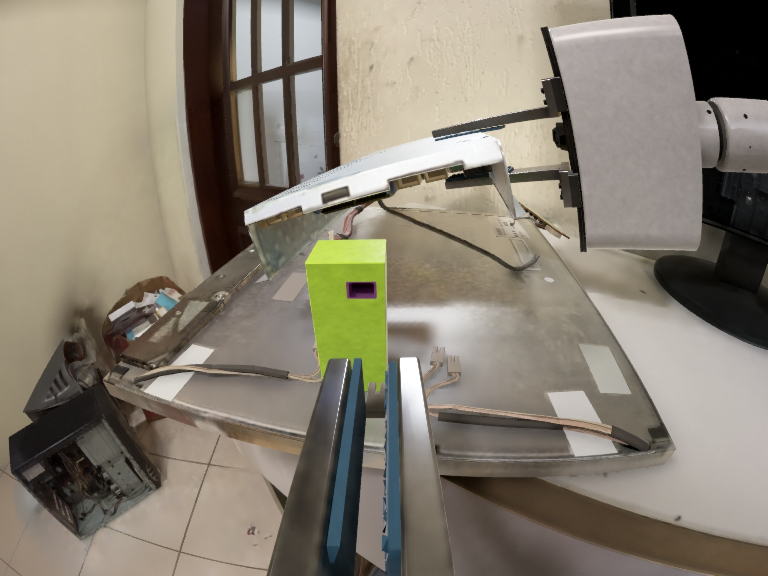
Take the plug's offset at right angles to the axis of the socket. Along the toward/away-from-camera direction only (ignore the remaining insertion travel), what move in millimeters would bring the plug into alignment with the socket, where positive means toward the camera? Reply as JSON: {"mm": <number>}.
{"mm": 14.3}
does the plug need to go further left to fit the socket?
yes
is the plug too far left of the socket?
no
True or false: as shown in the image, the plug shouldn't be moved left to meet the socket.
False
